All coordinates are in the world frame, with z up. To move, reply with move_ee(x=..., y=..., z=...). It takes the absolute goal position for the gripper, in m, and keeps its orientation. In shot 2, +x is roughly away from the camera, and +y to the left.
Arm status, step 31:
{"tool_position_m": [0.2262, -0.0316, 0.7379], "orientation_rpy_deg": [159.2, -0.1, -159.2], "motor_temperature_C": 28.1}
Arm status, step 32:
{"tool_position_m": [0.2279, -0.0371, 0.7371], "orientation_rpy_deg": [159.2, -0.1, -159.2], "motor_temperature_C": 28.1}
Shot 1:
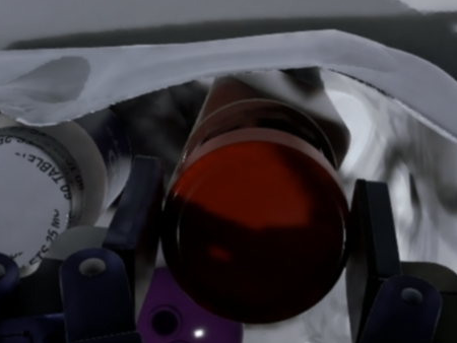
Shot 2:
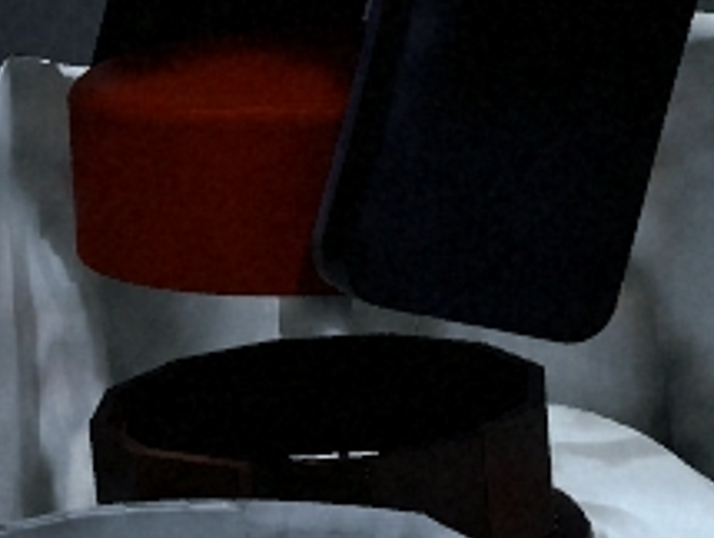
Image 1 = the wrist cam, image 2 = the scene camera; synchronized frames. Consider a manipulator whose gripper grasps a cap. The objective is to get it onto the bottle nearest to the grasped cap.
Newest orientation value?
[159.2, -0.1, -159.2]
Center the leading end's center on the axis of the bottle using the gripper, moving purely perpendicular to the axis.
move_ee(x=0.2266, y=-0.0335, z=0.7371)
